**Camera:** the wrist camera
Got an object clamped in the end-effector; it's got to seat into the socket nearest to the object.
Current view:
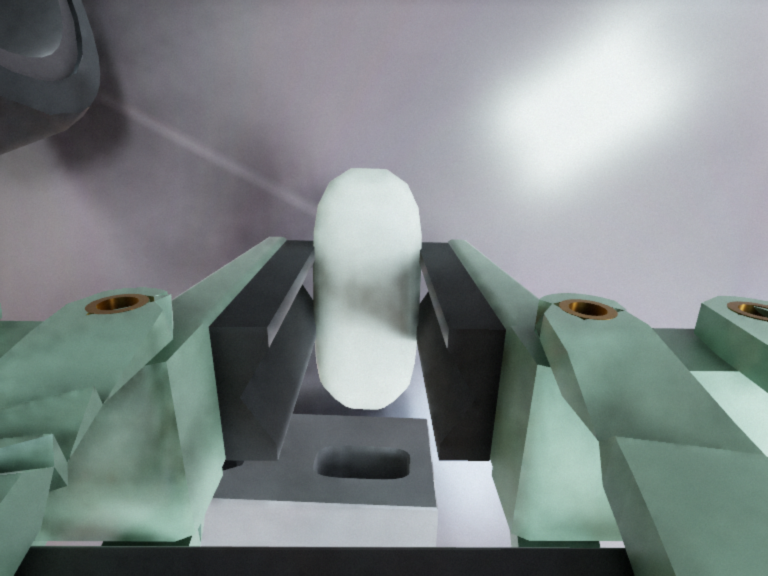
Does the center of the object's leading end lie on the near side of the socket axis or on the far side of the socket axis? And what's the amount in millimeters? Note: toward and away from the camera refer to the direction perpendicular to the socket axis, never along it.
near side, 1.8 mm

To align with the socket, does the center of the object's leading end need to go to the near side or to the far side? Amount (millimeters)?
far side, 1.8 mm

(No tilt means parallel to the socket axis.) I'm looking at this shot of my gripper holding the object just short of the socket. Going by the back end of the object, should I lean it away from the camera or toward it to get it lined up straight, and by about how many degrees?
Toward the camera, 2°

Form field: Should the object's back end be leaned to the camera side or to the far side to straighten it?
The back end should be leaned 2° to the camera side.

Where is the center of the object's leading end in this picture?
(365, 405)

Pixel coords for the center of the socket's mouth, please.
(362, 461)

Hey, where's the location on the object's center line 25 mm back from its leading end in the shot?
(366, 311)

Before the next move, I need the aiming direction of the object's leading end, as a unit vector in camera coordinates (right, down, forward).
[-0.03, 0.97, 0.23]

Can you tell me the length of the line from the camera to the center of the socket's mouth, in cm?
12.4 cm

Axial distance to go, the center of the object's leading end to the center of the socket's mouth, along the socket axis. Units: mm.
17.8 mm

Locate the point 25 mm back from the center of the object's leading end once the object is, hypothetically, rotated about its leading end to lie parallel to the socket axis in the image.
(365, 312)

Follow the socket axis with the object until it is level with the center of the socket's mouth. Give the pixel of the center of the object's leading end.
(364, 465)
